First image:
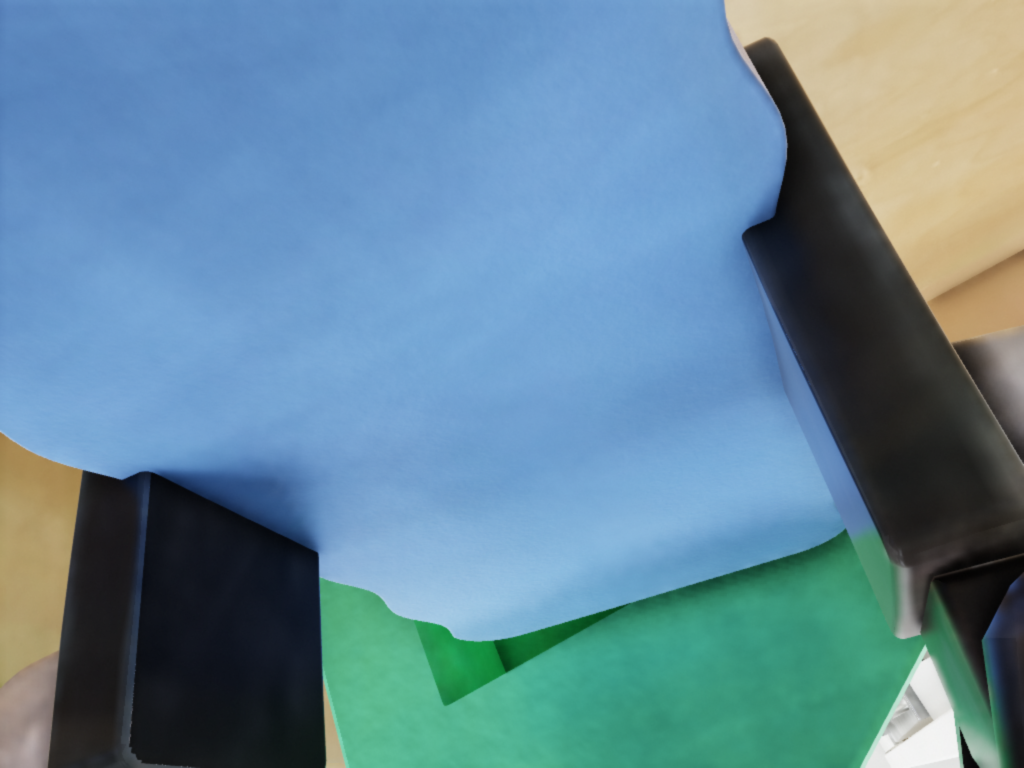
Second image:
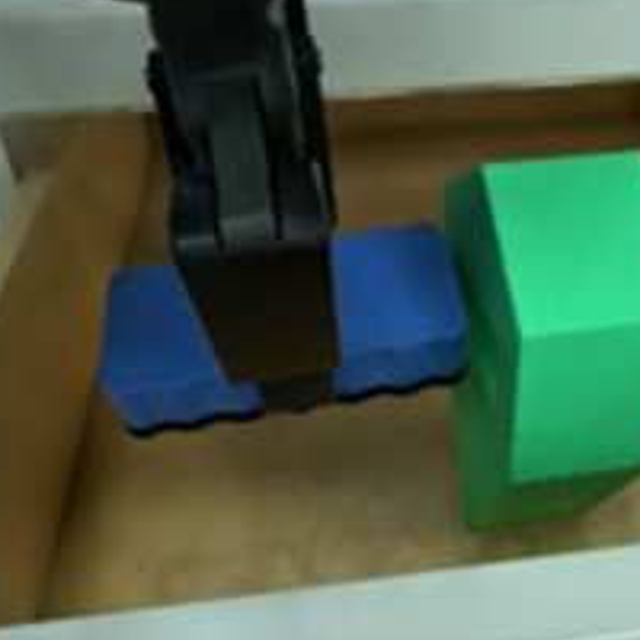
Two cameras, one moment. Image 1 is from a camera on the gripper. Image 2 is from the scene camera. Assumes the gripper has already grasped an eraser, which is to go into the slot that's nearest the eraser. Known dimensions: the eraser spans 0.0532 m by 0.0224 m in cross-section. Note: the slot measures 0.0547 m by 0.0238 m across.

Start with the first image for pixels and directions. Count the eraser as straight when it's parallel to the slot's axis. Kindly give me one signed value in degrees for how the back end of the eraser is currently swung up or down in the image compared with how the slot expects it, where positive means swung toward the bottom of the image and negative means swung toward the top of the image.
-4°

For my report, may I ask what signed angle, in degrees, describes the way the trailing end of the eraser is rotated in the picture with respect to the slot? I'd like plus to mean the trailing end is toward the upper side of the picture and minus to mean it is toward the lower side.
+4°

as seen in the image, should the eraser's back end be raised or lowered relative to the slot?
it should be lowered.

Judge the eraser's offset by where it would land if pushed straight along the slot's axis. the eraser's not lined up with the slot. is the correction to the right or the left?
to the left

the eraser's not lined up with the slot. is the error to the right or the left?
to the right

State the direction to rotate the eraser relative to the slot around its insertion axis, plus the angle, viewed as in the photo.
counterclockwise, 12°

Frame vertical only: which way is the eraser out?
Toward the top
